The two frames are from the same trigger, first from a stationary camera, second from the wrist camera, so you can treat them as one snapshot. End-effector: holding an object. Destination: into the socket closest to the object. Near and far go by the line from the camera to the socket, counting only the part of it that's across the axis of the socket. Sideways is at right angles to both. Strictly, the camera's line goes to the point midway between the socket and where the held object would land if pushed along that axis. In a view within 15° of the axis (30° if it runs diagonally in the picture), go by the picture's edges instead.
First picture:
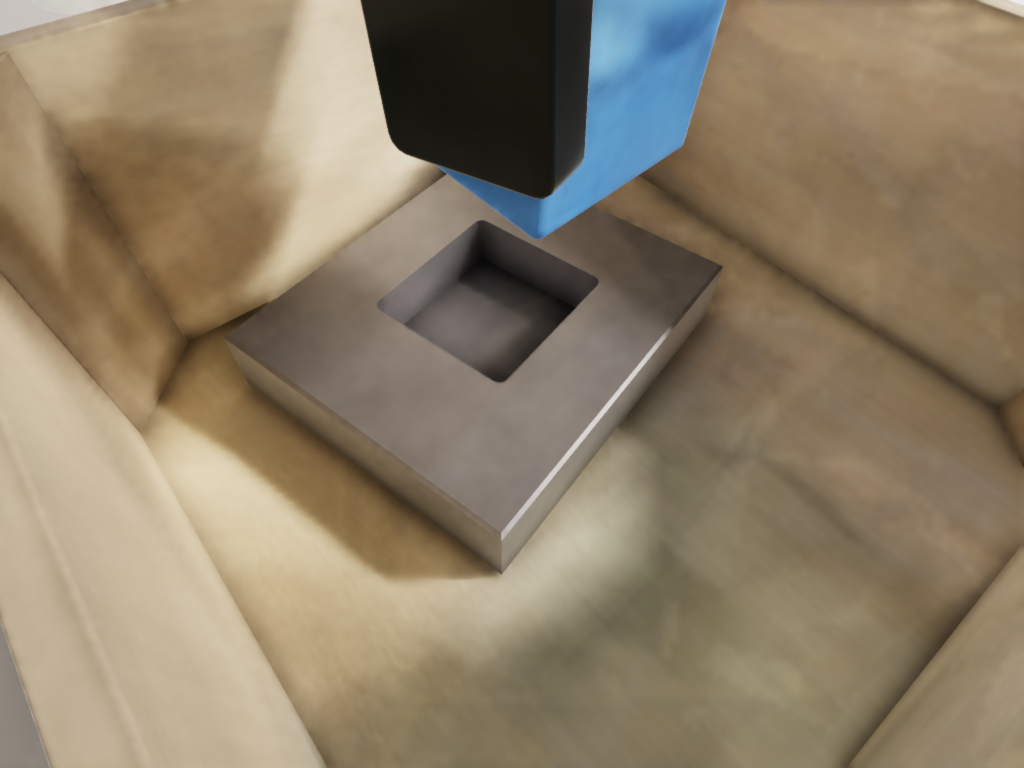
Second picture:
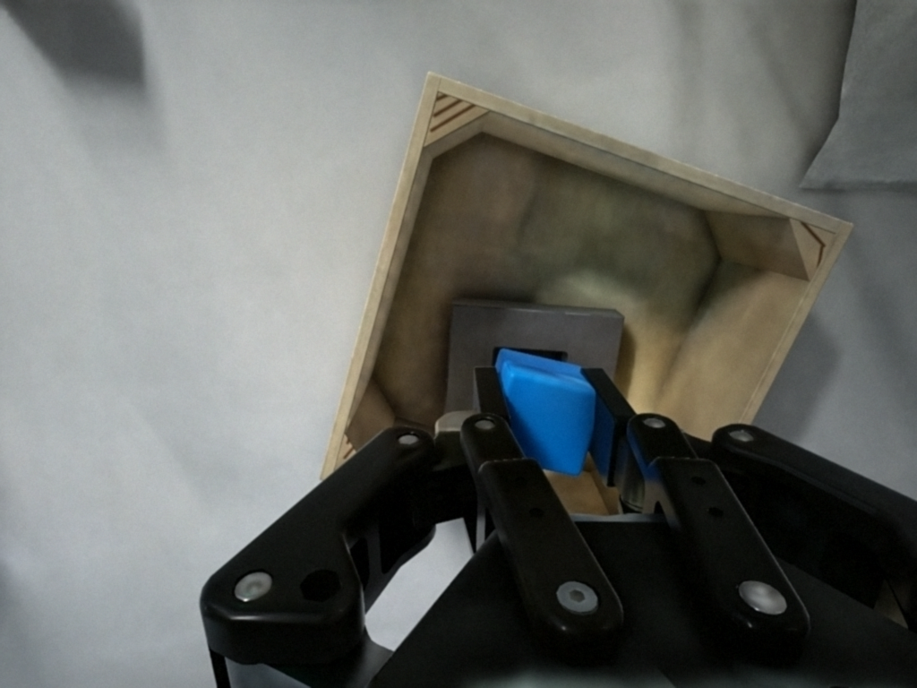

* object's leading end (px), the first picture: [541, 144]
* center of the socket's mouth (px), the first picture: [489, 292]
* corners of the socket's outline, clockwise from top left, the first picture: [372, 305], [480, 218], [602, 280], [500, 385]
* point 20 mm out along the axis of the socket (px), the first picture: [487, 200]
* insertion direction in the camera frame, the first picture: [-0.01, 0.59, 0.80]
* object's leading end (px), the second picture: [530, 393]
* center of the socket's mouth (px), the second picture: [526, 382]
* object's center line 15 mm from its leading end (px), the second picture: [538, 409]
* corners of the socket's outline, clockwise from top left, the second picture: [493, 346], [568, 351], [559, 416], [486, 411]
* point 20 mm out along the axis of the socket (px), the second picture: [533, 401]
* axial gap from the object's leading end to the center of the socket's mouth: 30.6 mm
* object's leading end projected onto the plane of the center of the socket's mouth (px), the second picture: [520, 365]
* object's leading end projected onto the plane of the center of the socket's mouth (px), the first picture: [533, 299]
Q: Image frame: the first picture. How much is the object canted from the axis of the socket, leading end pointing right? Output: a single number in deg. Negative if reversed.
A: -1.4
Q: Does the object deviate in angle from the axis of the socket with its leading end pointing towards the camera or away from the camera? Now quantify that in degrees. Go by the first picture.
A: 2.8° away
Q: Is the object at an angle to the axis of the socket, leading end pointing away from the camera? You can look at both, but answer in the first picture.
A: yes
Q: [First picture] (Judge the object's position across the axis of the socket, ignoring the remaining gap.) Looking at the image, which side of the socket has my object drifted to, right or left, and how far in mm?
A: Right, 7.8 mm
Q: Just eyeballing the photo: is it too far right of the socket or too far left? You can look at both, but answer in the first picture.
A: It's too far right.
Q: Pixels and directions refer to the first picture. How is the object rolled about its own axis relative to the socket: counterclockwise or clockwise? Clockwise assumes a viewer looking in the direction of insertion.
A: clockwise
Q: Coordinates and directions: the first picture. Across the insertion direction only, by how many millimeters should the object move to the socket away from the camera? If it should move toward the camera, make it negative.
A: +1.5 mm
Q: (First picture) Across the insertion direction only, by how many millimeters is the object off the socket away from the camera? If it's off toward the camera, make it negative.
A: -1.5 mm
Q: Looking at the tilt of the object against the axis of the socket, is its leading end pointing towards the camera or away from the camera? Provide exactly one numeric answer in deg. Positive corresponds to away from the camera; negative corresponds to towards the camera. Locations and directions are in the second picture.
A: 1.9
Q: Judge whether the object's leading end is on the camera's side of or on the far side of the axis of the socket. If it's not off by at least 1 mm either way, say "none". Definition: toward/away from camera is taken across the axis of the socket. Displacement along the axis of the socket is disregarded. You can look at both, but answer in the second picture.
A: camera's side
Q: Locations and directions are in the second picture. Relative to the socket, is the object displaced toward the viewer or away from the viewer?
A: Toward the viewer
